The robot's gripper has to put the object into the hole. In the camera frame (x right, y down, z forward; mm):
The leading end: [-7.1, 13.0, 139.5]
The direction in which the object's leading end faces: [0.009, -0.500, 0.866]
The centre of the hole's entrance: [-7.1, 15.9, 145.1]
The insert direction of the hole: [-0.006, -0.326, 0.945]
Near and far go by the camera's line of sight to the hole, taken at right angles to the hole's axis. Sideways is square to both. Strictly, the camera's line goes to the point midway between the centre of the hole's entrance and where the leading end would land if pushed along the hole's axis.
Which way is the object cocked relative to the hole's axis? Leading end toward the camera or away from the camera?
toward
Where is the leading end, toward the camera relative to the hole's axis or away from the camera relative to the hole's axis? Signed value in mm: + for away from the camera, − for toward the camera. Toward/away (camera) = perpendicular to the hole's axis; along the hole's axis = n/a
-5
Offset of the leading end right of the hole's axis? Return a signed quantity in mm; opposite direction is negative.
0
